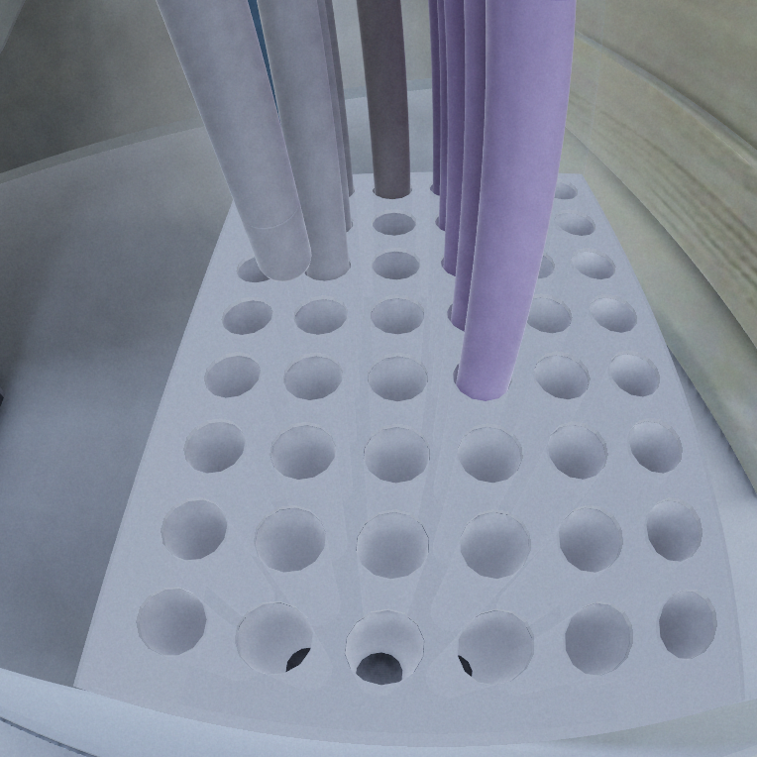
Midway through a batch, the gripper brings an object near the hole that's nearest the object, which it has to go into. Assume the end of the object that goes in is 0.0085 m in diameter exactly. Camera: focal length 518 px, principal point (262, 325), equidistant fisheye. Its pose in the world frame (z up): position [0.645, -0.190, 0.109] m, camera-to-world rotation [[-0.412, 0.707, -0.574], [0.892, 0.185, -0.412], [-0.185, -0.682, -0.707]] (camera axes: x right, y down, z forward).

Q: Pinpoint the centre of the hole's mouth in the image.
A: (320, 314)

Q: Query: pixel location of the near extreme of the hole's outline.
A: (324, 334)

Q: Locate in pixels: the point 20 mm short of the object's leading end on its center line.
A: (257, 169)

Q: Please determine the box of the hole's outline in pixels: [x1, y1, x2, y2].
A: [294, 295, 347, 334]

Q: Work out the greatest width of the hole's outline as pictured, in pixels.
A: 54

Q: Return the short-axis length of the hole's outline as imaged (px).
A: 38

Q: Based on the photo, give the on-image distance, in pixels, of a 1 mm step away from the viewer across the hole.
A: 4.0

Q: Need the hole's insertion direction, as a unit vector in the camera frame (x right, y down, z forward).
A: [0.19, 0.68, 0.71]

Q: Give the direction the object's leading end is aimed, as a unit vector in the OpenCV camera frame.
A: [0.22, 0.51, 0.83]

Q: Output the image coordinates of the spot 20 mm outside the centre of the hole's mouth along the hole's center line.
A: (306, 223)

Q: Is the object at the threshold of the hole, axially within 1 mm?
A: No

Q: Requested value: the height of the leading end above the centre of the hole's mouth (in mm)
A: 14.4

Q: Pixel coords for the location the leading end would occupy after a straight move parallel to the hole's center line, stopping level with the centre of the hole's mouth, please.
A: (298, 325)

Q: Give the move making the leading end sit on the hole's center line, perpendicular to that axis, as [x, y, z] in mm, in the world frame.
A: [-3.6, 2.8, 0.0]

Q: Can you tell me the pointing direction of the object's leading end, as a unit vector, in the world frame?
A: [-0.21, -0.06, -0.98]

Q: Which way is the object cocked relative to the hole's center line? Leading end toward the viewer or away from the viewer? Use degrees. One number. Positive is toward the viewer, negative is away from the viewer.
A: -12

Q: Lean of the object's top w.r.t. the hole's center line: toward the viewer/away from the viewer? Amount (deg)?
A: 12 degrees toward

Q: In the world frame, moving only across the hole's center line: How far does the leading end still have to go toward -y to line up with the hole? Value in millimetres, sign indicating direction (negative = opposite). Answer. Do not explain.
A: -2.8

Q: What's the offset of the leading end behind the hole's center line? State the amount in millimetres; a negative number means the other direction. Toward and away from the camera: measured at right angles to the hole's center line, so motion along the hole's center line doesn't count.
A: -1.8

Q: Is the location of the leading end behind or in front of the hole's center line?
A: In front

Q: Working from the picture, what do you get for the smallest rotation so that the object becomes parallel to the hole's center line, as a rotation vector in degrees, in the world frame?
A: [3, -12, 0]

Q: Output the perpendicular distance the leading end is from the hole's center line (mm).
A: 4.5
